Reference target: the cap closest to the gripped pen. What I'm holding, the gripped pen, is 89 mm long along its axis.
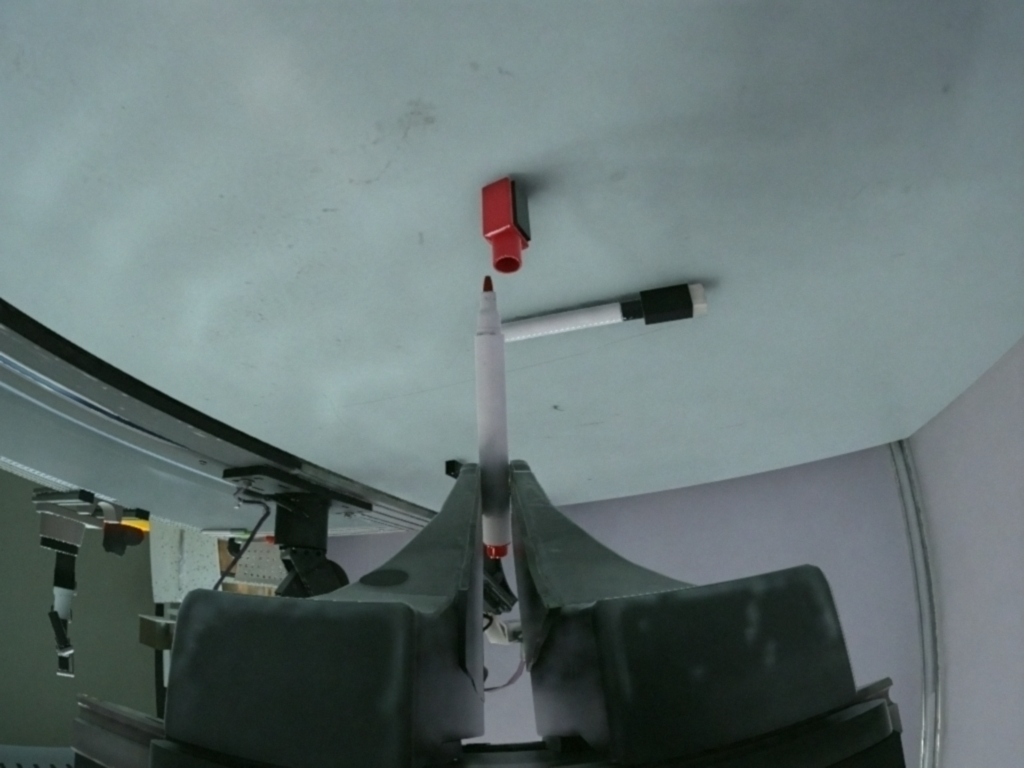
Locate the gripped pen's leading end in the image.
(487, 275)
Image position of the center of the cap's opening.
(507, 264)
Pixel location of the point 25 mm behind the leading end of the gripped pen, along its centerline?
(490, 357)
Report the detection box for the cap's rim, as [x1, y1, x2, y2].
[495, 257, 519, 272]
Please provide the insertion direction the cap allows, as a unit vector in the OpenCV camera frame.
[-0.05, -0.90, 0.43]
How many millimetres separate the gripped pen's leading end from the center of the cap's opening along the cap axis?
4 mm
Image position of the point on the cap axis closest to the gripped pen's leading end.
(507, 273)
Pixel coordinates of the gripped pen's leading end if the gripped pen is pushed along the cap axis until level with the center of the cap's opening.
(487, 266)
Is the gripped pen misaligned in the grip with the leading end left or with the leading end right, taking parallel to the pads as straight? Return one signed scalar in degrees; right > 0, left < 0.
0
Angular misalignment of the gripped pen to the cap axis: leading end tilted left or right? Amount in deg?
1 degree right
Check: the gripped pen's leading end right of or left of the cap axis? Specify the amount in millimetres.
6 mm left
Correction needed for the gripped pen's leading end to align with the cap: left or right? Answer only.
Right
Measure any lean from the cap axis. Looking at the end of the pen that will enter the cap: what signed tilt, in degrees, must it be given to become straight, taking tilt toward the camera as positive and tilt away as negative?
-30°
